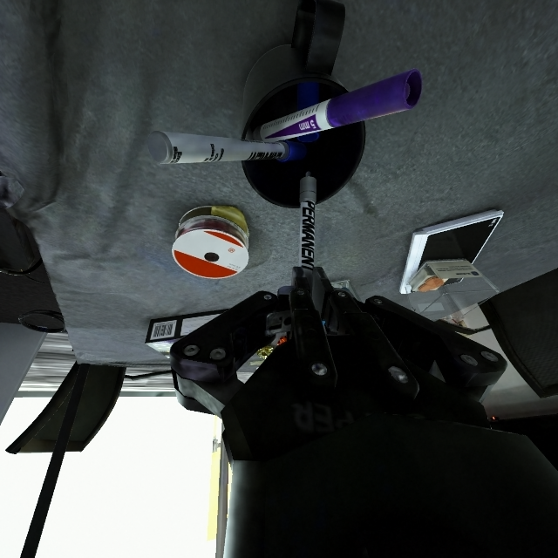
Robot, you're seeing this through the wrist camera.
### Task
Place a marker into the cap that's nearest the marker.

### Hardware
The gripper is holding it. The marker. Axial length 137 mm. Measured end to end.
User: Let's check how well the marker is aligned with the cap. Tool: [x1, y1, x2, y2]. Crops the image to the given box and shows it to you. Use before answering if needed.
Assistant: [250, 110, 380, 240]
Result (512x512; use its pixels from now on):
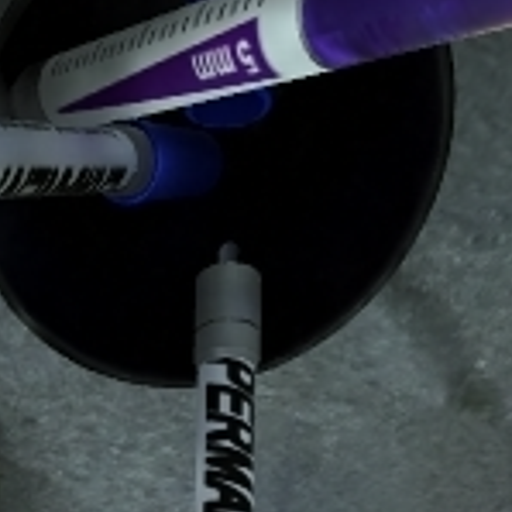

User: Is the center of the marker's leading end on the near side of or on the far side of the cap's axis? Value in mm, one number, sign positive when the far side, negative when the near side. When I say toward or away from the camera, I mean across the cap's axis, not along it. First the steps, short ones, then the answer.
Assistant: Leading end at (229, 243), cap at (227, 107)
Gap along the axis ≈ 23.5 mm
Pushed straight in, it lands at (229, 120)
Its miss has a component of 13.2 px to the far side
Scale that way ≈ 2.59 px/mm
Offset = 13.2 / 2.59 = 5.1 mm
Final answer: 5.1

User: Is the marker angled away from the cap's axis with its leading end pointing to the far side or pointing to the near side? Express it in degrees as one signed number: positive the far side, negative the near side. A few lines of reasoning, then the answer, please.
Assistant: If it were straight, the marker would be seen about 71° from end-on
It's seen about 59° from end-on
Its rear end leans 71 - 59 = 12° to the near side, so its leading end points to the far side
Final answer: 12

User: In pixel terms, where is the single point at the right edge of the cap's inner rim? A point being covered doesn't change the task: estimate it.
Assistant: (265, 104)

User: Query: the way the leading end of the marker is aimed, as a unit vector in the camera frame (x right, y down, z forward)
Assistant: [0.03, -0.99, 0.11]

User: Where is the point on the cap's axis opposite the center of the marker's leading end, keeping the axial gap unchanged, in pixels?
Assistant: (227, 233)

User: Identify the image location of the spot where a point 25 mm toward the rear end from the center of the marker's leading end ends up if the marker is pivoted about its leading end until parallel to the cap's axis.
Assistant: (228, 370)

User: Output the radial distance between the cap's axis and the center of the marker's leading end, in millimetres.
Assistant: 5.1
